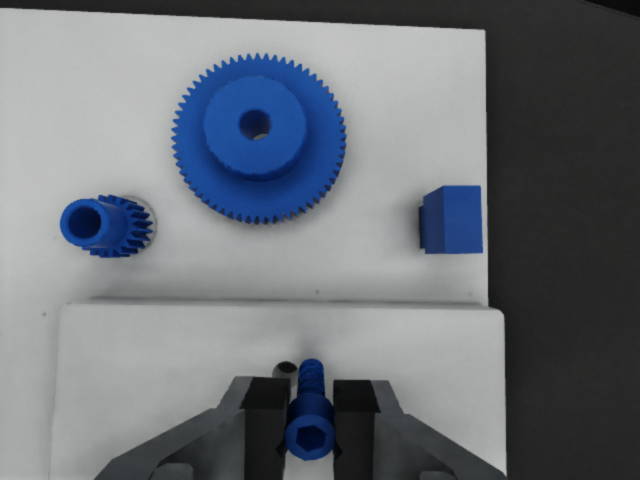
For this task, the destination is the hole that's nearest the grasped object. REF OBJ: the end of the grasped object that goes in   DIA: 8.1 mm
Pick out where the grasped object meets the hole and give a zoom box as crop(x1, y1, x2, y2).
crop(230, 310, 360, 440)
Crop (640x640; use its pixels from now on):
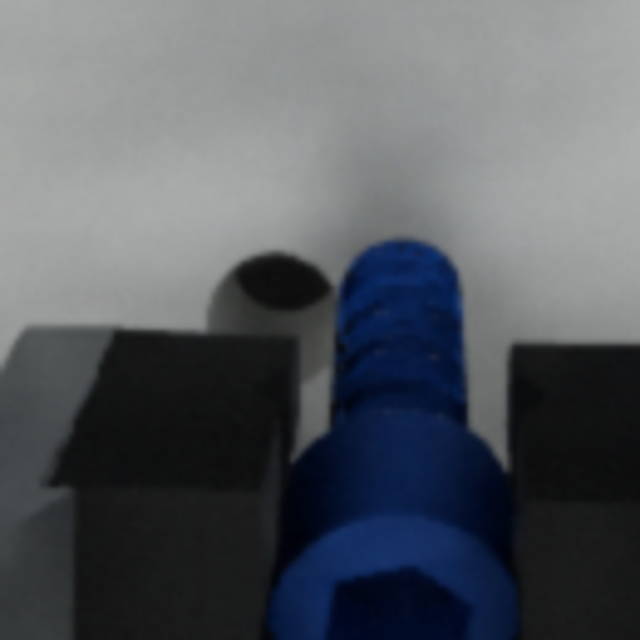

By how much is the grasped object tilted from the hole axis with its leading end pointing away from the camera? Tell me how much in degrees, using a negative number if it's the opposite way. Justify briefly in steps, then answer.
If it were straight, the grasped object would be seen about 20° from end-on
It's seen about 32° from end-on
Its tail end leans 32 - 20 = 12° farther from the camera, so its leading end points closer to the camera
=> -12

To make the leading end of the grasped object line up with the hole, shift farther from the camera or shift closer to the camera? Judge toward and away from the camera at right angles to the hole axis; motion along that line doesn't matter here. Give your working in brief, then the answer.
Leading end at (400, 289), hole at (274, 322)
Gap along the axis ≈ 2.5 mm
Pushed straight in, it lands at (399, 276)
Its miss has a component of 56.0 px closer to the camera
Scale that way ≈ 15.03 px/mm
Offset = 56.0 / 15.03 = 3.7 mm
=> farther

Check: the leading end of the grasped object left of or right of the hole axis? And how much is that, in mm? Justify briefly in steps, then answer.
Leading end at (400, 289), hole at (274, 322)
Gap along the axis ≈ 2.5 mm
Pushed straight in, it lands at (399, 276)
Its miss has a component of 120.4 px right
Scale that way ≈ 14.68 px/mm
Offset = 120.4 / 14.68 = 8.2 mm
=> right, 8.2 mm

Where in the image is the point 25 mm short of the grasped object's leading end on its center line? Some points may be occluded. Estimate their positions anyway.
(396, 579)

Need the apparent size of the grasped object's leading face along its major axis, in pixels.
123 px

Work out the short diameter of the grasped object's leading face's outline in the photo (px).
111 px

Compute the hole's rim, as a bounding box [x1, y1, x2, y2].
[208, 254, 340, 389]

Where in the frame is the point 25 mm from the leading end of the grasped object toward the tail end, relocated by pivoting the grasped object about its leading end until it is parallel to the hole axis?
(402, 471)
